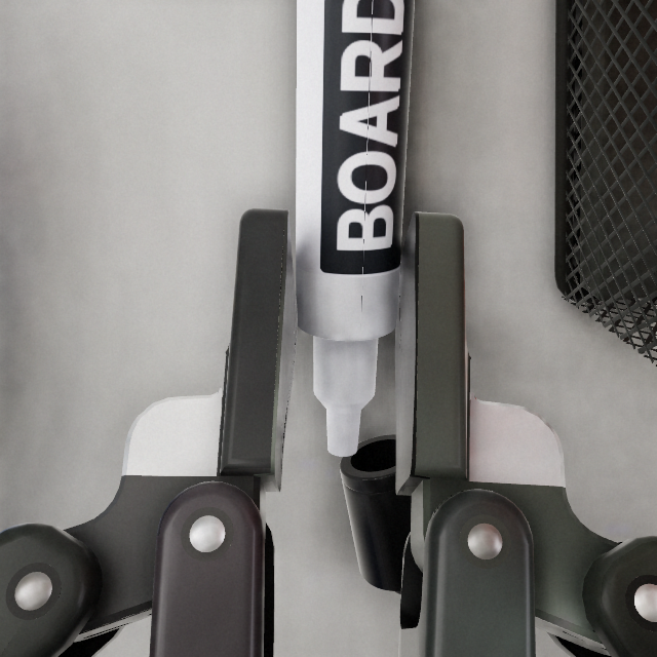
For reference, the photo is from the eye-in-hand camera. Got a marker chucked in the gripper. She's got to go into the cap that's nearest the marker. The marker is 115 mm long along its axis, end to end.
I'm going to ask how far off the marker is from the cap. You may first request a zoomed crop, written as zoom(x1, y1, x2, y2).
zoom(230, 270, 530, 570)
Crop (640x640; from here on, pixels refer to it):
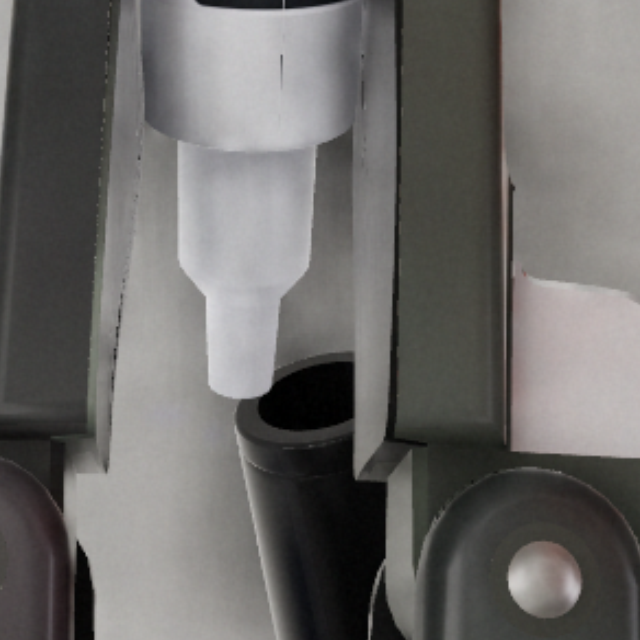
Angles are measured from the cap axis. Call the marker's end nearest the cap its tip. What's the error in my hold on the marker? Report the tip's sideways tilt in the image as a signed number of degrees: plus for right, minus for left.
-15°
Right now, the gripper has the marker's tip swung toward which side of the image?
Left
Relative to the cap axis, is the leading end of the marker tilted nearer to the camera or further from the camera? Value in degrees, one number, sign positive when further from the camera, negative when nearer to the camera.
+2
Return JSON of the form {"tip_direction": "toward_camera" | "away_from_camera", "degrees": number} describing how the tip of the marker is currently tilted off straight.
{"tip_direction": "away_from_camera", "degrees": 2}
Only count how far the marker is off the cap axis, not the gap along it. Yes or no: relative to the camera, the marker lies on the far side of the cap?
No
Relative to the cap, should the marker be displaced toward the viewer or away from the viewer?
Away from the viewer
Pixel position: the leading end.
[240, 393]
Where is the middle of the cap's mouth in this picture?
[320, 395]
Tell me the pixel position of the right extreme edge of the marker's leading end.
[271, 392]
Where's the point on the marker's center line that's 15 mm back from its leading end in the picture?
[245, 225]
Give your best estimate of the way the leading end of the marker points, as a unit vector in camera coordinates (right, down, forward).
[-0.02, 0.94, 0.33]
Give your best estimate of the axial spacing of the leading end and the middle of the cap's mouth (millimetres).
3
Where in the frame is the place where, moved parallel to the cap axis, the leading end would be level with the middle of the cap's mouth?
[249, 427]
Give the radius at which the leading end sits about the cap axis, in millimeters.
7
